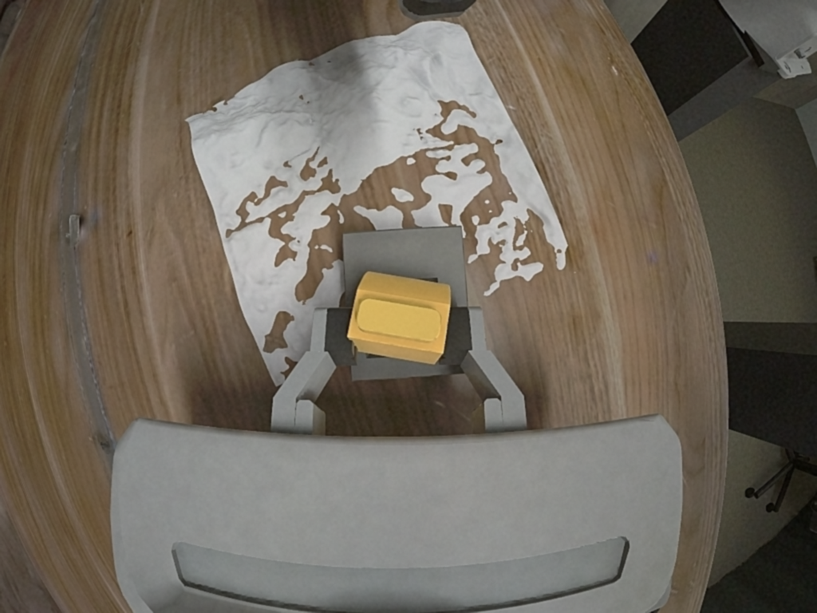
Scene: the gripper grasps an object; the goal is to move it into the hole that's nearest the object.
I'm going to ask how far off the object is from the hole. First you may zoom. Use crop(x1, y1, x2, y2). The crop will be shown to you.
crop(310, 250, 490, 430)
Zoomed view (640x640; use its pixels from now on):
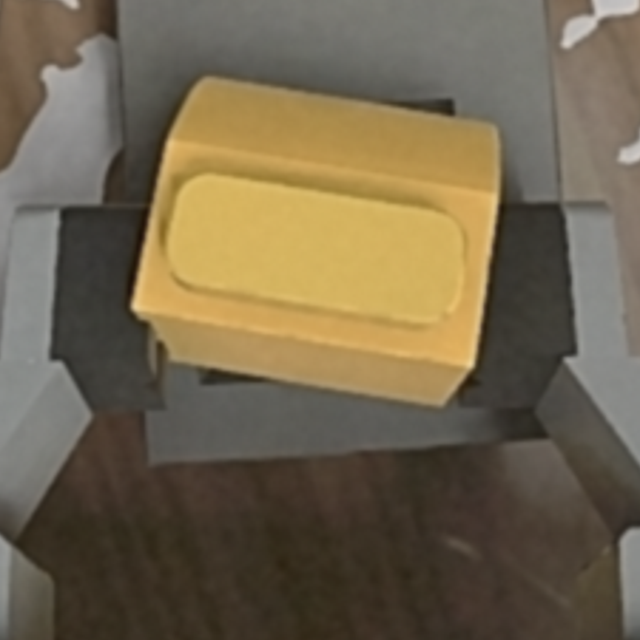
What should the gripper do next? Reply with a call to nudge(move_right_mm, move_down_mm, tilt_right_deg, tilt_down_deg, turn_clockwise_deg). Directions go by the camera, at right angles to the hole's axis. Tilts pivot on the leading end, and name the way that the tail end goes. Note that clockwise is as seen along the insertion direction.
nudge(0.0, -0.9, 0, 15, -14)
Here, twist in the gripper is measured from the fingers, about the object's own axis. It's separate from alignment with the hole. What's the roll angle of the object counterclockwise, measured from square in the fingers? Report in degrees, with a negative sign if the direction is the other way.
-10.1
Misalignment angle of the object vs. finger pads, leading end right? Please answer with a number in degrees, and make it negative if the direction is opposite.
-0.1
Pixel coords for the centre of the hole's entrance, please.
[326, 242]
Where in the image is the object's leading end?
[326, 250]
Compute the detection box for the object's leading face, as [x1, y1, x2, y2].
[164, 101, 481, 407]
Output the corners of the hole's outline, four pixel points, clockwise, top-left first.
[180, 115], [453, 98], [471, 367], [198, 385]
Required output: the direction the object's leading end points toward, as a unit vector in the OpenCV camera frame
[-0.03, 0.28, 0.96]
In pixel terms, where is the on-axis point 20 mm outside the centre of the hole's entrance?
[327, 244]
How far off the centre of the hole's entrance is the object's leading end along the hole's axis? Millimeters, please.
Can't tell exactly when looking along the axis: roughly 4 to 21 mm. A look from the side would help.
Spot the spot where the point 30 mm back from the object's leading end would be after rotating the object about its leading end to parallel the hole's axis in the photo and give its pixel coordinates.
[328, 256]
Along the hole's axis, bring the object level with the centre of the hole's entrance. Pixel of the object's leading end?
[326, 249]
